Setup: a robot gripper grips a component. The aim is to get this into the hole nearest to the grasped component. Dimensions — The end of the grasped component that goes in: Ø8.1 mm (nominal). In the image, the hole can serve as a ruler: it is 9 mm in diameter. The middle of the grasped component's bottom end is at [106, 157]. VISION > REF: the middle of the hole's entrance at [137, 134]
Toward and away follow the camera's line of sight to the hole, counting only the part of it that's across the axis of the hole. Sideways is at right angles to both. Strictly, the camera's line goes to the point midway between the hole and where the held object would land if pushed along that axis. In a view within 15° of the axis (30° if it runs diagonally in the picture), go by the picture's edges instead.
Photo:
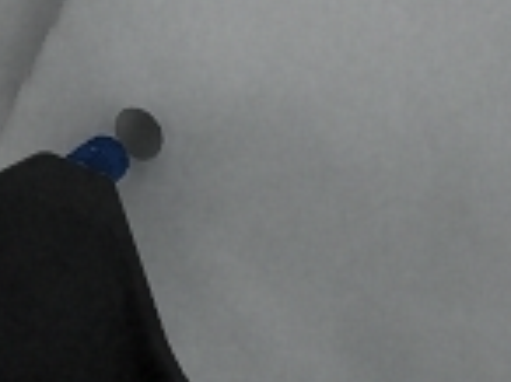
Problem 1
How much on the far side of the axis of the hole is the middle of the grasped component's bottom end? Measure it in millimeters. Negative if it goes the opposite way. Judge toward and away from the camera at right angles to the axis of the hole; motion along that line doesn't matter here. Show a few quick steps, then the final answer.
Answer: Leading end at [106, 157], hole at [137, 134]
Gap along the axis ≈ 2.6 mm
Pushed straight in, it lands at [114, 151]
Its miss has a component of 28.9 px away from the camera
Scale that way ≈ 4.64 px/mm
Offset = 28.9 / 4.64 = 6.2 mm
Answer: +6.2
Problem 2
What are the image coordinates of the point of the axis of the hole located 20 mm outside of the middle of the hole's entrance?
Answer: [63, 186]
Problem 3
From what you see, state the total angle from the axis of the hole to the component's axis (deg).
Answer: 11°
